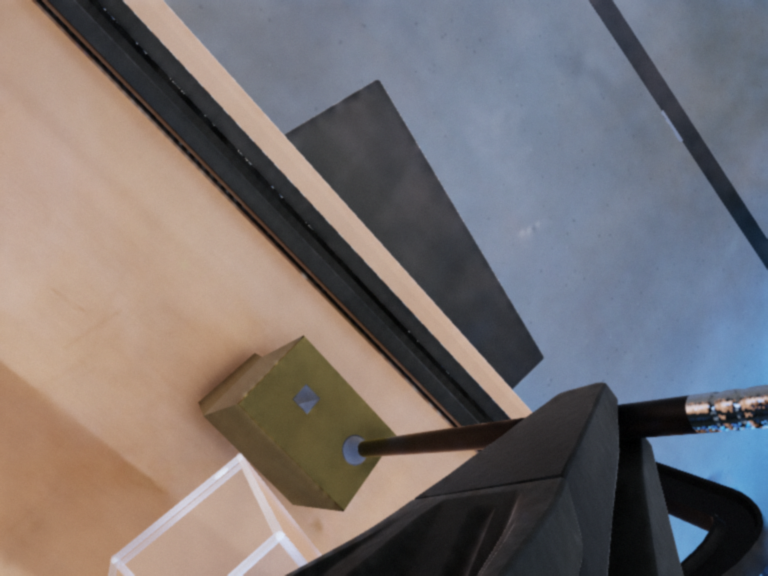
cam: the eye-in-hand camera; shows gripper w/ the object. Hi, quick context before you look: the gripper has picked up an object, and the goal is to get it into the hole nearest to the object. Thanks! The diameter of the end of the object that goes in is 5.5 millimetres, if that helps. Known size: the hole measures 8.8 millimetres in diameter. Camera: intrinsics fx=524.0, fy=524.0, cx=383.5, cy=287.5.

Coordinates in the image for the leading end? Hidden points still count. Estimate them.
(362, 449)

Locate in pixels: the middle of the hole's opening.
(355, 450)

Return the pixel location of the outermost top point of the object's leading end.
(362, 441)

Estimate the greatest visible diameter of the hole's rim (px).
28

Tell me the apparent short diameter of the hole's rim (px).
24

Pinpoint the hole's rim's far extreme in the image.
(367, 449)

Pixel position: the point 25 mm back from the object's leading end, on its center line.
(408, 444)

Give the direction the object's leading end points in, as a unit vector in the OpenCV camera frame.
[-0.53, 0.30, 0.79]

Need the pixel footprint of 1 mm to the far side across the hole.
2.7

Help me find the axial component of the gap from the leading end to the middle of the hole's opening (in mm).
8

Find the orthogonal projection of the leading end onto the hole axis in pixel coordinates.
(367, 449)

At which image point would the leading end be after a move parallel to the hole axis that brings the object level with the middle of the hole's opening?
(350, 450)

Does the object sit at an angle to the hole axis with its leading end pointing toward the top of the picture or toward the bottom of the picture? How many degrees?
1 degree down

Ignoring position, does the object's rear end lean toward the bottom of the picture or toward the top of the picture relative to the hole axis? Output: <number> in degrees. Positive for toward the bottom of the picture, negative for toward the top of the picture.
-1

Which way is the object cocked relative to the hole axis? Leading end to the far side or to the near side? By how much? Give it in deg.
1 degree to the near side

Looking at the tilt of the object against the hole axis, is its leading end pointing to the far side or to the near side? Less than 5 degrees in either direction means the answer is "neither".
neither

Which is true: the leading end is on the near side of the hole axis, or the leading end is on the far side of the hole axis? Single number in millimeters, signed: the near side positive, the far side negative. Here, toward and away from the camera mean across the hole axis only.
2

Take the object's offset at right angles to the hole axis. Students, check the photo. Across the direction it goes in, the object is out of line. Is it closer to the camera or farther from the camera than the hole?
Closer

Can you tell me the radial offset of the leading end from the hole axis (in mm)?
2
